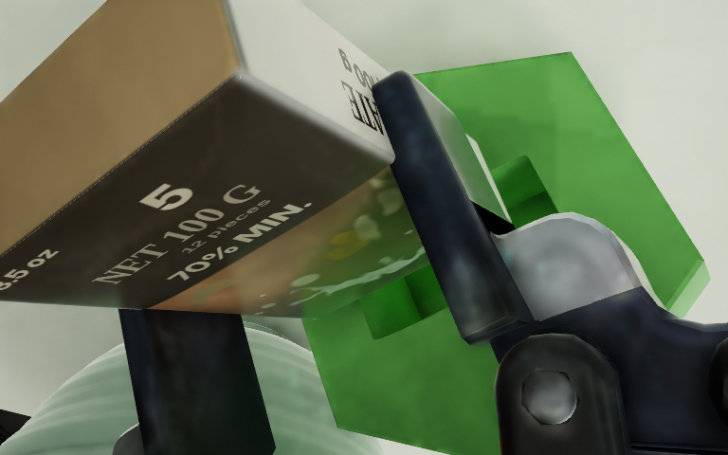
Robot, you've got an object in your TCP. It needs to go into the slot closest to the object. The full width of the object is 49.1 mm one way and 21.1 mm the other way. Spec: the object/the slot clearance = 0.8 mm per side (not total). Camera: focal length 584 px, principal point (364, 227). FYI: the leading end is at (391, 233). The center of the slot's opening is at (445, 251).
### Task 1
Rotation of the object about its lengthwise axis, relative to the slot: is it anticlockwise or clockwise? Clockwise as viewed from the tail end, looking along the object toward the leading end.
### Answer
clockwise
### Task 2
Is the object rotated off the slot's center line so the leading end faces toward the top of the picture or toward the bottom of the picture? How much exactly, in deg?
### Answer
down, 1°
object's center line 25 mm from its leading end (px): (323, 211)
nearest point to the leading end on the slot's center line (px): (421, 244)
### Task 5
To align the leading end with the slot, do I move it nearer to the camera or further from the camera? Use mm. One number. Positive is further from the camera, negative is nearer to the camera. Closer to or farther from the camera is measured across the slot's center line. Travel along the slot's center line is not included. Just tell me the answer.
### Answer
-7.6
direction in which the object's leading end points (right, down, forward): [0.52, 0.16, 0.84]
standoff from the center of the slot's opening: 12.3 mm
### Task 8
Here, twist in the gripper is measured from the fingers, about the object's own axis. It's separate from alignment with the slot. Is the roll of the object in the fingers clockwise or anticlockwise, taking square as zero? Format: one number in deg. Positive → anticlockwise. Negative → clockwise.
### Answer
-2
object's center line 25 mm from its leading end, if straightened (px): (323, 213)
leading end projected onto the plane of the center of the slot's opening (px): (417, 240)
